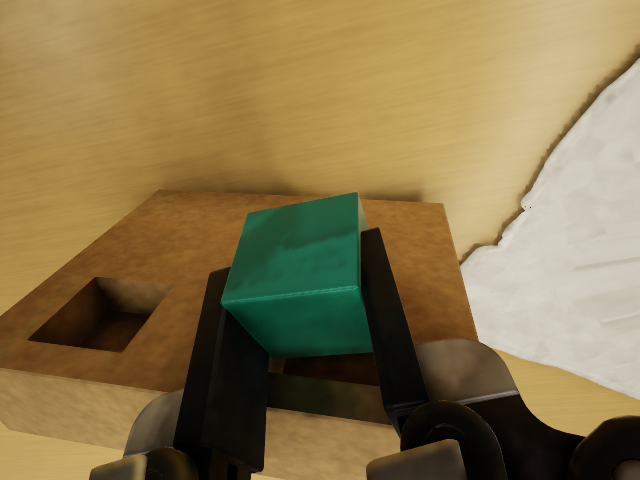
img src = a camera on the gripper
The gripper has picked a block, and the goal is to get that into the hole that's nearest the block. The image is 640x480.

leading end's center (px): (328, 308)
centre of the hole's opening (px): (332, 334)
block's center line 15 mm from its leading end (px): (310, 276)
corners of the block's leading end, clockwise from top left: (285, 274), (379, 262), (384, 352), (271, 360)
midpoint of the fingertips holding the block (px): (307, 272)
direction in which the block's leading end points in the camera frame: [0.30, 0.66, 0.69]
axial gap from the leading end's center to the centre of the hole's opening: 7 mm
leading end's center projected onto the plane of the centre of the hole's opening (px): (328, 326)
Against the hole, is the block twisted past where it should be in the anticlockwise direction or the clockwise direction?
anticlockwise
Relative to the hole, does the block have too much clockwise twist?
No.
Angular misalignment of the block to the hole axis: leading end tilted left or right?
right
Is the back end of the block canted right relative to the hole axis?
no
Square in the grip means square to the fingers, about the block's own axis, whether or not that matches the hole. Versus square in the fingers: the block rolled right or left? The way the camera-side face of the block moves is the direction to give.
left
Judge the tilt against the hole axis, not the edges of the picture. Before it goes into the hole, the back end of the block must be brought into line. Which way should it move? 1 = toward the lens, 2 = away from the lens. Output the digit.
2
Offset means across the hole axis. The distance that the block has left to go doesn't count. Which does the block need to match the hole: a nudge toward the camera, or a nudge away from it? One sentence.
It needs a nudge toward the camera.
